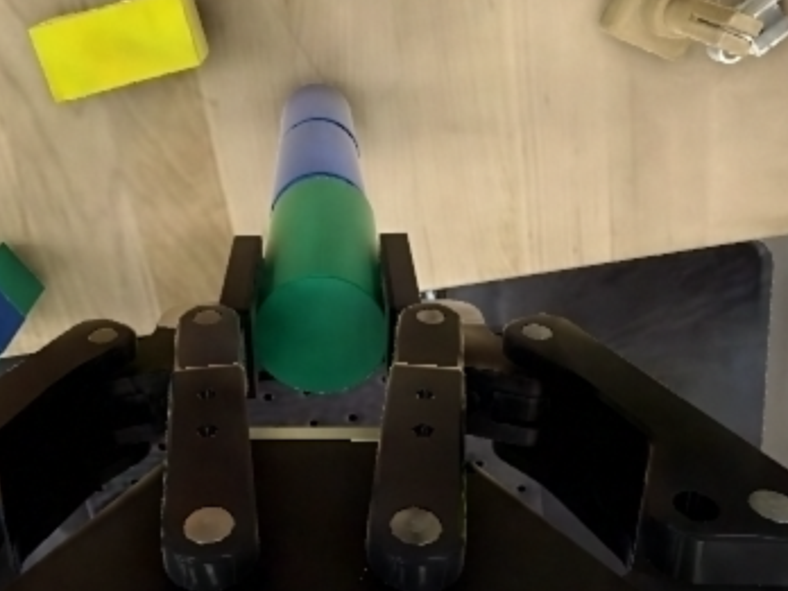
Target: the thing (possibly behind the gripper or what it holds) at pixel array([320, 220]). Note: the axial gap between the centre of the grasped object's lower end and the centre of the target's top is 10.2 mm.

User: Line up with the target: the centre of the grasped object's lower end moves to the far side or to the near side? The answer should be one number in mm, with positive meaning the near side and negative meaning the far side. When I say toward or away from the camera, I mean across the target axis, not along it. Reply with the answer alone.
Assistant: -2.4

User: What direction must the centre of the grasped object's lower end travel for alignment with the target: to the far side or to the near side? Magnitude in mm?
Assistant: far side, 2.4 mm

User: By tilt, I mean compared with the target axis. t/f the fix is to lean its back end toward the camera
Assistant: true

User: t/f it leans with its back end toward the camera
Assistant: false

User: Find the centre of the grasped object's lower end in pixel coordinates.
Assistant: (322, 225)

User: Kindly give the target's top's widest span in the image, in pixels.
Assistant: 100 px

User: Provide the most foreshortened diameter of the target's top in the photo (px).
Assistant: 92 px

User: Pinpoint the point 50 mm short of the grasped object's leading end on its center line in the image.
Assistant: (320, 314)

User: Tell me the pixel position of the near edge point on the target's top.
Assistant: (317, 171)

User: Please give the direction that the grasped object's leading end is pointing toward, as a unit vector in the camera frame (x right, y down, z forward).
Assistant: [0.04, -0.42, 0.91]

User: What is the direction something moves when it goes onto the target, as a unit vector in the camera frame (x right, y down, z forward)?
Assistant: [0.01, -0.39, 0.92]

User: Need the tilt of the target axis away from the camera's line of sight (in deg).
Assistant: 21 degrees

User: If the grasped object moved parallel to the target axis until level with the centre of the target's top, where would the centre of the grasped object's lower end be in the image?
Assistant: (322, 212)
